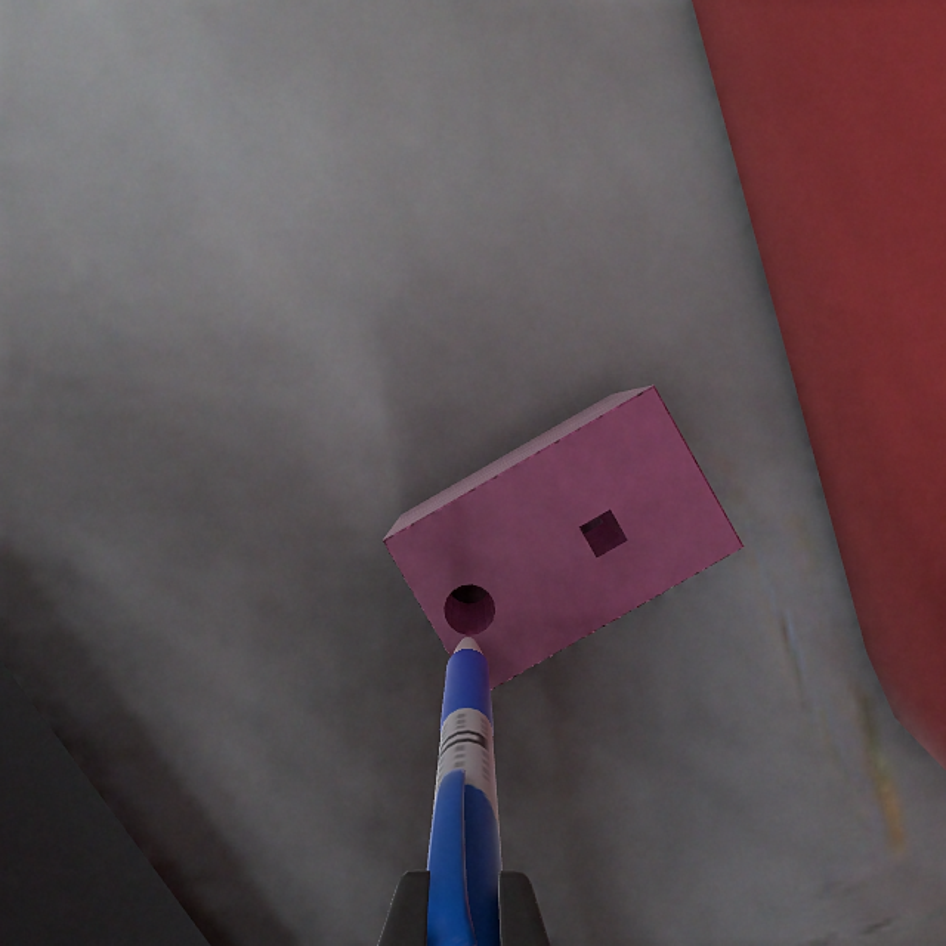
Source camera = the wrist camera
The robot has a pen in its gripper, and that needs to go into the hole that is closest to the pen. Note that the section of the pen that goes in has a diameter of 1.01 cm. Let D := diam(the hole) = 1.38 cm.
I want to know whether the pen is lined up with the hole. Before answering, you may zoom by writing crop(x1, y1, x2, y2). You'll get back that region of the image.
crop(350, 510, 560, 720)
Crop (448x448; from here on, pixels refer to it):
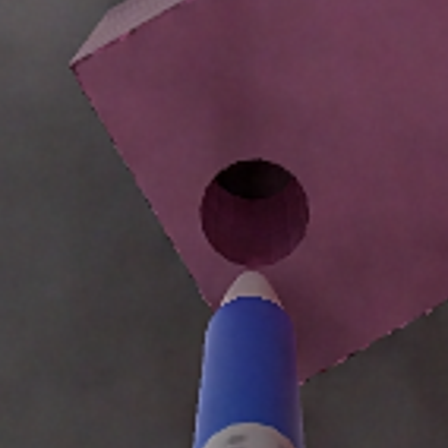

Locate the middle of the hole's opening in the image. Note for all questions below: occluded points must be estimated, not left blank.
[254, 213]

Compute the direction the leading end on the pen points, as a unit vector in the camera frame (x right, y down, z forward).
[0.00, -0.06, 1.00]

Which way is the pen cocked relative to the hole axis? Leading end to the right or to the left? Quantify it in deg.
Right, 0.4°

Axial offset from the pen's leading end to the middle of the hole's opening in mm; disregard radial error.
Unclear from nearly end-on: about 0 to 19 mm. A side view would settle it.

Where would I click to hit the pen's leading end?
[251, 287]

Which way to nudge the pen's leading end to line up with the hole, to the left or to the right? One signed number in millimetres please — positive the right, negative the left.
+0.4

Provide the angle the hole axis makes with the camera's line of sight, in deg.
13.3°

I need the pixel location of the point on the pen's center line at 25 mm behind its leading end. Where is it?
[250, 349]

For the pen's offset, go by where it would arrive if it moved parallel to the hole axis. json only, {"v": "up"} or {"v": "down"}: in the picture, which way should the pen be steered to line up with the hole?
{"v": "up"}

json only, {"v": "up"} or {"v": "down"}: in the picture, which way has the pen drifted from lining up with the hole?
{"v": "down"}

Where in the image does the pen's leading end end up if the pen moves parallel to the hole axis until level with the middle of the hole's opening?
[251, 281]

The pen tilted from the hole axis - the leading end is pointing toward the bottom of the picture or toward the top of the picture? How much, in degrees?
Down, 0.1°

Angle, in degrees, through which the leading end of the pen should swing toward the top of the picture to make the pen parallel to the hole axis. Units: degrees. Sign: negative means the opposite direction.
+0.1

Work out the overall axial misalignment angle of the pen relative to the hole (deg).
0.5°
